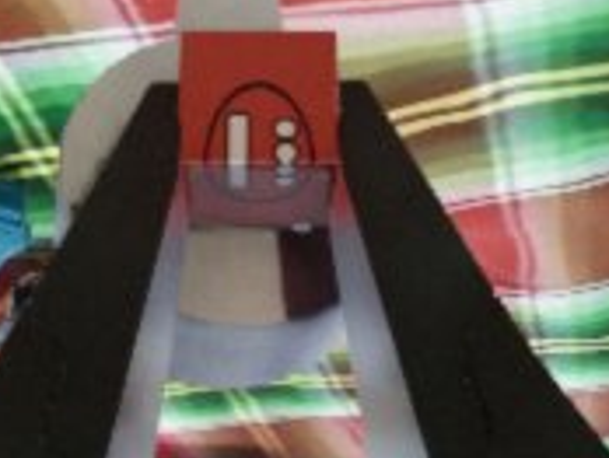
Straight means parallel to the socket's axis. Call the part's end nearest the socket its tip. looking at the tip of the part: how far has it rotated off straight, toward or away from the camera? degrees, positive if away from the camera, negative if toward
+10°
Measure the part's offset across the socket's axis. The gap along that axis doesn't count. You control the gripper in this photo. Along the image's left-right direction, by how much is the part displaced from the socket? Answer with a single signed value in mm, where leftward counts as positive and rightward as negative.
-2.3 mm
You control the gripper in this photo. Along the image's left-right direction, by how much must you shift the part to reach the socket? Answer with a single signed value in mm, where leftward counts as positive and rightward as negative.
+2.3 mm
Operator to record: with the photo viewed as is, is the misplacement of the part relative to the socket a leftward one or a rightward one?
Rightward
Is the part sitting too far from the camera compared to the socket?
No
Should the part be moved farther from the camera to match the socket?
Yes
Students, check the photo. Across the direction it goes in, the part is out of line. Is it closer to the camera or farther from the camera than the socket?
Closer
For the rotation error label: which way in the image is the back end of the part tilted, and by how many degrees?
Left, 7°
